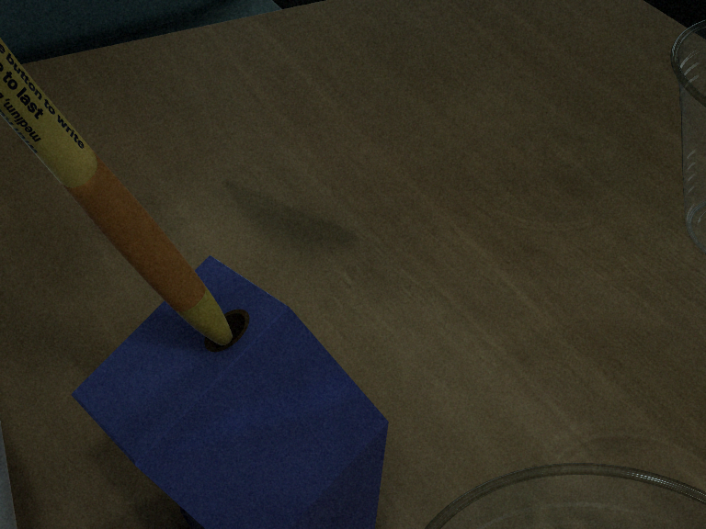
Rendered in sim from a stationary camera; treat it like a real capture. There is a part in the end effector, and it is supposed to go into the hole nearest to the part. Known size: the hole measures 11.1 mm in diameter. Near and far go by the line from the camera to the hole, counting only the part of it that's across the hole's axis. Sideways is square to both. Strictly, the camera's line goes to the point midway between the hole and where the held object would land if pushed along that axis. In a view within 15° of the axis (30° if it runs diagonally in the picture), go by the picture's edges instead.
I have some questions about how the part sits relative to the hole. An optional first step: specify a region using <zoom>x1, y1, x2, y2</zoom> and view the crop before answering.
<zoom>110, 250, 270, 410</zoom>
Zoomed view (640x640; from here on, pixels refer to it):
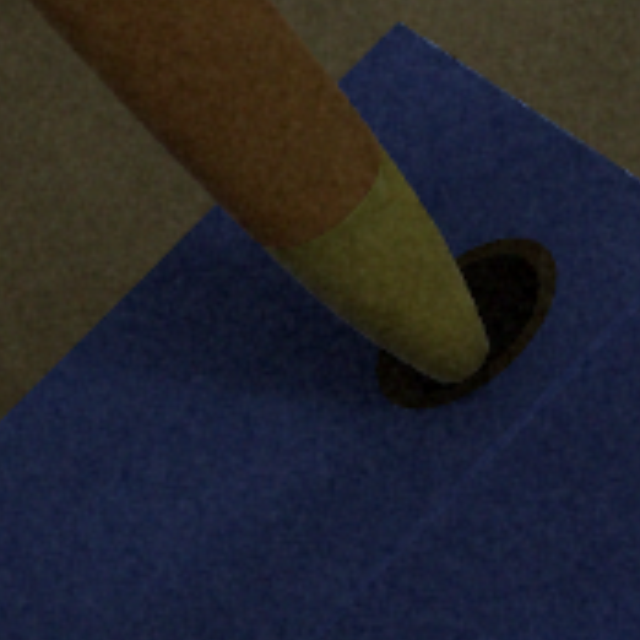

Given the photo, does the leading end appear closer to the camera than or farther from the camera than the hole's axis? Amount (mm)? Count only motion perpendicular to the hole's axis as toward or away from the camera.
Closer, 6.3 mm

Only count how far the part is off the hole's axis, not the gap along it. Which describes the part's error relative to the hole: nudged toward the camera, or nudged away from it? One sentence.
It's nudged toward the camera.

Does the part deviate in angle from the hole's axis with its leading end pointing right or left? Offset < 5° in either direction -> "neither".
neither

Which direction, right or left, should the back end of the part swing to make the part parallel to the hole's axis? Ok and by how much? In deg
Left, 2°
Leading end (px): (463, 360)
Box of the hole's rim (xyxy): [394, 254, 538, 391]
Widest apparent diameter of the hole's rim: 176 px
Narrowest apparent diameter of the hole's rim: 95 px
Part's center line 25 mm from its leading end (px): (232, 92)
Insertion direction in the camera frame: [0.51, 0.65, 0.56]
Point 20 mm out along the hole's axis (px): (277, 118)
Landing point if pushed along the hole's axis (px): (483, 381)
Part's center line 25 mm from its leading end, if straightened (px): (220, 100)
